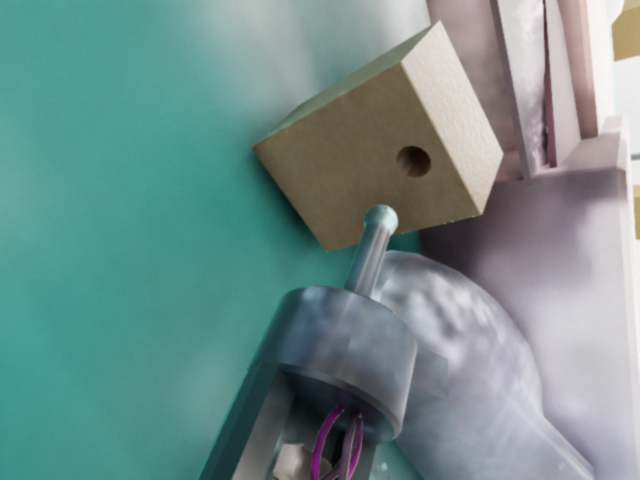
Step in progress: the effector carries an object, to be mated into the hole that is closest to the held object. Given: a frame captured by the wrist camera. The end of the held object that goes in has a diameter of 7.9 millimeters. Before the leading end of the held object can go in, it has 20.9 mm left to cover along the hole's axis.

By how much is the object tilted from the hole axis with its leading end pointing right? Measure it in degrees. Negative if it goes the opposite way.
-9

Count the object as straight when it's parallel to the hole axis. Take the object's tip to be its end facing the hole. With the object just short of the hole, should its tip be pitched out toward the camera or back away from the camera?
Back away from the camera

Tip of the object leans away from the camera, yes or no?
No

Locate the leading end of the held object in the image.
(384, 210)

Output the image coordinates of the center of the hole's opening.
(413, 162)

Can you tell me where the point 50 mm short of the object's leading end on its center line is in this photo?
(314, 421)

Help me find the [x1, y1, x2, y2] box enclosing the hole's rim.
[396, 146, 430, 177]

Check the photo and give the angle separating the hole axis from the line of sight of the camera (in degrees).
35°

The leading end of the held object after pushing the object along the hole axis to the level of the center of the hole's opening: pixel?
(412, 164)

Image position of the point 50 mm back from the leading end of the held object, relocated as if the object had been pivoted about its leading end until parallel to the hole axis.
(271, 393)
